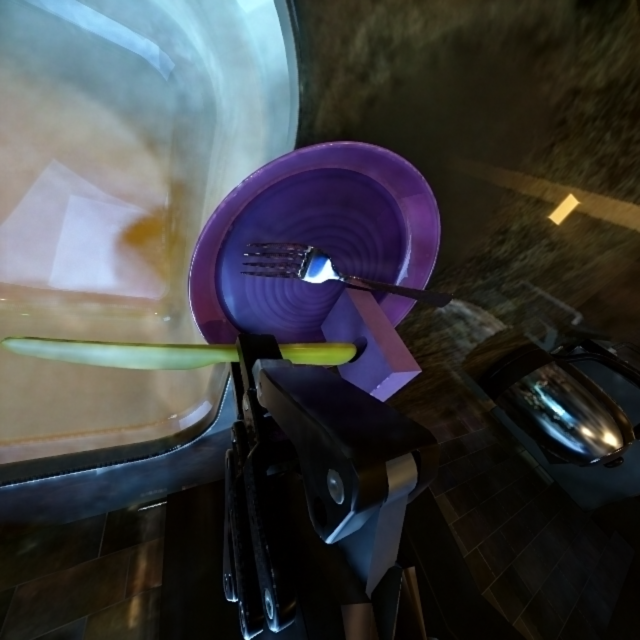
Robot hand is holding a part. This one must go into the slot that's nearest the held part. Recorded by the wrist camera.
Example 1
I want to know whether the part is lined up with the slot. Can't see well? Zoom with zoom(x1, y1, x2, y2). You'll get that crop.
zoom(250, 290, 400, 440)
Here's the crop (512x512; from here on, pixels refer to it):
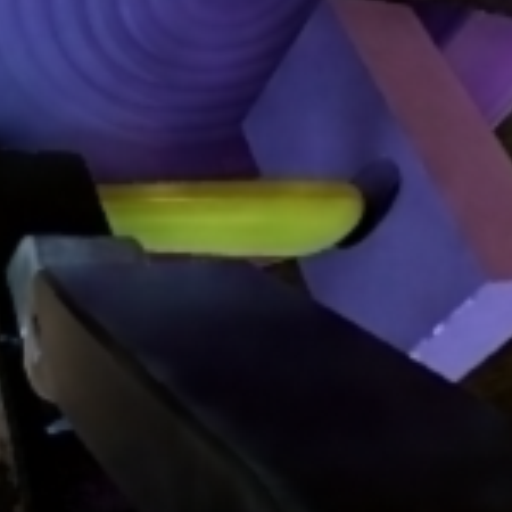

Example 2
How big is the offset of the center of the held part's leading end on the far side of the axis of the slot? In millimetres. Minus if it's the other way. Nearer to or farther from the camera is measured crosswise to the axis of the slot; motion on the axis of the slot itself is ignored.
1.6

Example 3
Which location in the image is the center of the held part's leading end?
(354, 219)

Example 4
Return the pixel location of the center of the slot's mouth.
(363, 203)

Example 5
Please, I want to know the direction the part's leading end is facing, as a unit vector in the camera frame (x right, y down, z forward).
[0.86, 0.08, 0.50]

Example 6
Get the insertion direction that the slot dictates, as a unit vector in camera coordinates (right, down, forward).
[0.85, 0.07, 0.52]

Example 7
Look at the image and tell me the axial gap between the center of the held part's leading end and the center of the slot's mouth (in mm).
1.4 mm

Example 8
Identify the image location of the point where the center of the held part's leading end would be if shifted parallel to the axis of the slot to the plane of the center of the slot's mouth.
(359, 219)
